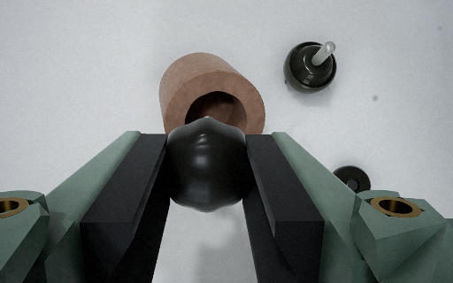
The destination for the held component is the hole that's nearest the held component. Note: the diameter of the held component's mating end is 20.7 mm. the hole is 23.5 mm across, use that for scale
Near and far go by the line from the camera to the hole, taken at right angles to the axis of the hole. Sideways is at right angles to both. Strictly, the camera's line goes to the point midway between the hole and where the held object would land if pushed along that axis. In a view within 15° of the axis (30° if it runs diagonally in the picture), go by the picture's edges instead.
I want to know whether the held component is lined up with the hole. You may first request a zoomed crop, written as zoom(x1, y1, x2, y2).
zoom(130, 50, 280, 200)
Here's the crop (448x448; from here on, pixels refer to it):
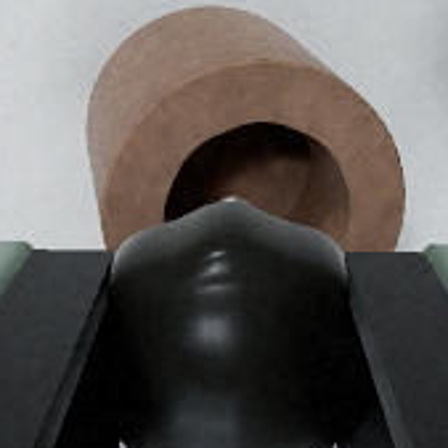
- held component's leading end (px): (232, 219)
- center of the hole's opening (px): (258, 215)
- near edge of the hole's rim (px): (215, 133)
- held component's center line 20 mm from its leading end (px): (230, 305)
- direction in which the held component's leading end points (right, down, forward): [-0.04, -0.48, 0.88]
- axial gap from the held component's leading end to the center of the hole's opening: 6.6 mm
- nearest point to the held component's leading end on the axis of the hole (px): (269, 233)
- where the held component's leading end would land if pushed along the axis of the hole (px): (223, 200)
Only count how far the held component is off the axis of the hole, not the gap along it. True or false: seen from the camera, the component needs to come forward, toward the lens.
False
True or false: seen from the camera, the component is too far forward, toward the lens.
True
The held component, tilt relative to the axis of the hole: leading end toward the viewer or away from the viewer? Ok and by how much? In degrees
0.3 degrees toward
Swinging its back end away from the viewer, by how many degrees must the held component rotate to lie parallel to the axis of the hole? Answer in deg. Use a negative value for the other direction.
-0.3
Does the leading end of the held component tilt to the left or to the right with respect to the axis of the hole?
right
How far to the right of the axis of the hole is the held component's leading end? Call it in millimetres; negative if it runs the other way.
-3.0
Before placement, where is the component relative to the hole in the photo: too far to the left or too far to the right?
It's too far to the left.
